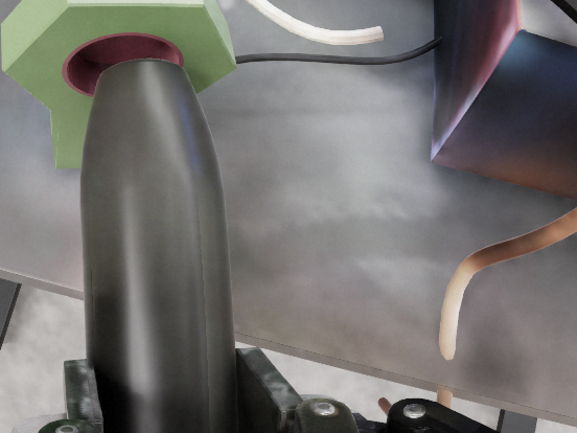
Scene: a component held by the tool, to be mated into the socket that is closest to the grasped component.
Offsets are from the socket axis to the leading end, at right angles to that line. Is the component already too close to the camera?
Yes
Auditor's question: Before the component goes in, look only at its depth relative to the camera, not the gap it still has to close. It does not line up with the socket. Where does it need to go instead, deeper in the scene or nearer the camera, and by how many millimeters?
Deeper in the scene, 2.3 mm
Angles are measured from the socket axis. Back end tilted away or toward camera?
away
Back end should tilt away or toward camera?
toward
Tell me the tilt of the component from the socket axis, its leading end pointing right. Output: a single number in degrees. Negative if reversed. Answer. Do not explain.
2
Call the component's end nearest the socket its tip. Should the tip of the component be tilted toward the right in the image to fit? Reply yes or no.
no
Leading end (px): (141,74)
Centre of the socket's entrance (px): (122,68)
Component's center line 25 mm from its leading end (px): (149,159)
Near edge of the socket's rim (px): (117,36)
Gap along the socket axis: 4.0 mm
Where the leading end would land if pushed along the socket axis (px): (140,62)
